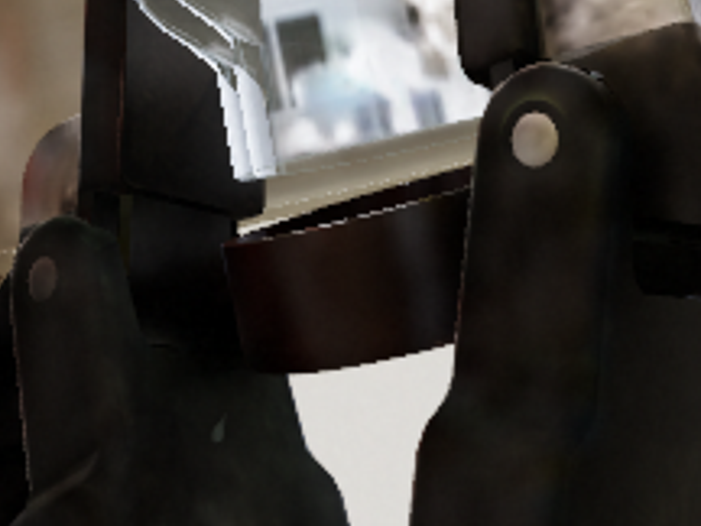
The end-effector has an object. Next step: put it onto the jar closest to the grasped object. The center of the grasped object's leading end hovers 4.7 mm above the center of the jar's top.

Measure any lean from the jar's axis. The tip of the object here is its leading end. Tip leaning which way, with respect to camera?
Toward the camera.
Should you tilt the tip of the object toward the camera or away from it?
away
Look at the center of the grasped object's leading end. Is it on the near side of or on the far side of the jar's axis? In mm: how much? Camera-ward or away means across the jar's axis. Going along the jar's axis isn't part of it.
Unclear from this view: probably between 17.0 mm to the near side and 9.0 mm to the far side. A closer look or another angle would help.
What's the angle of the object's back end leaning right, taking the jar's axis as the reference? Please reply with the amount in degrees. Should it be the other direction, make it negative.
3
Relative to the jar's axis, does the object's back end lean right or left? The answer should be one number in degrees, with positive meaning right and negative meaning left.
3
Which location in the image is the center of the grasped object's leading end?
[425, 186]
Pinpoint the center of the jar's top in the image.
[417, 140]
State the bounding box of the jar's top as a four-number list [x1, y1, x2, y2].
[235, 99, 597, 180]
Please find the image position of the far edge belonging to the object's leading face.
[422, 177]
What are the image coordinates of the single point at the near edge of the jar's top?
[415, 129]
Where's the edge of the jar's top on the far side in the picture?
[419, 149]
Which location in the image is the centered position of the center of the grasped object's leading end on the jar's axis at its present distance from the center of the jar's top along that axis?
[427, 185]
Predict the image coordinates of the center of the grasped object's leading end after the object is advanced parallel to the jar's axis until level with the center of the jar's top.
[415, 141]
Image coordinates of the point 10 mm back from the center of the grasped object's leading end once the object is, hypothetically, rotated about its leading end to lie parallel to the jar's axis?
[446, 284]
